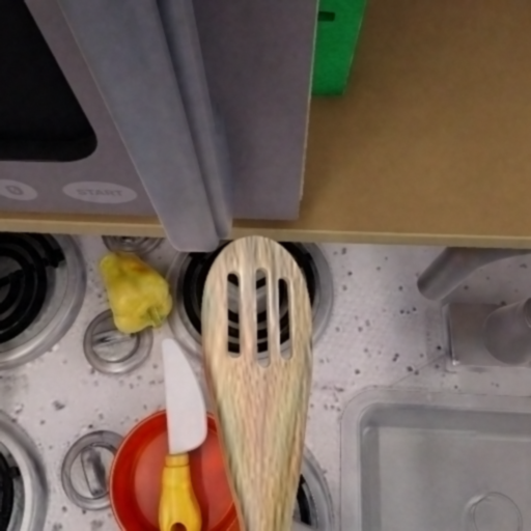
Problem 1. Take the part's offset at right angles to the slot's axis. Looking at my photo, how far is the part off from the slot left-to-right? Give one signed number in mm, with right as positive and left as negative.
-11.4 mm
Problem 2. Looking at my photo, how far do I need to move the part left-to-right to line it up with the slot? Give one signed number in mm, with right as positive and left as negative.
+11.4 mm
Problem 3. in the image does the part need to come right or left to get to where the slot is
right
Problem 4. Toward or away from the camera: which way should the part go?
Toward the camera
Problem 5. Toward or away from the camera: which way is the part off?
Away from the camera
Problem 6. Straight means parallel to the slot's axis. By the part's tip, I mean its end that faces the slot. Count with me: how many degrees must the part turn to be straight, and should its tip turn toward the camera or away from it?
4 degrees, away from the camera.
